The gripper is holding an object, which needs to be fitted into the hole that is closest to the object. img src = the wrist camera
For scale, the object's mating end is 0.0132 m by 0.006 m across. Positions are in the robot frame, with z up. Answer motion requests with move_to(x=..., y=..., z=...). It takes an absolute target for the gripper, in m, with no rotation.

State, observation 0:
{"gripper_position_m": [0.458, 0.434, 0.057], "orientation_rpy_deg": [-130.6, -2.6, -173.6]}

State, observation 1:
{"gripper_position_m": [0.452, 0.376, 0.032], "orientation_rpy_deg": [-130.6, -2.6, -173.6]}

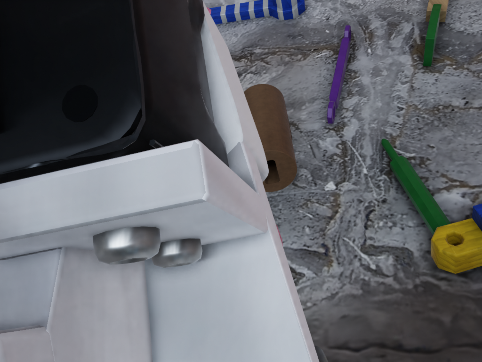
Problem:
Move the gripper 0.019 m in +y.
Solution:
move_to(x=0.452, y=0.395, z=0.032)
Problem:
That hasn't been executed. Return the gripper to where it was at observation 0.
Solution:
move_to(x=0.458, y=0.434, z=0.057)
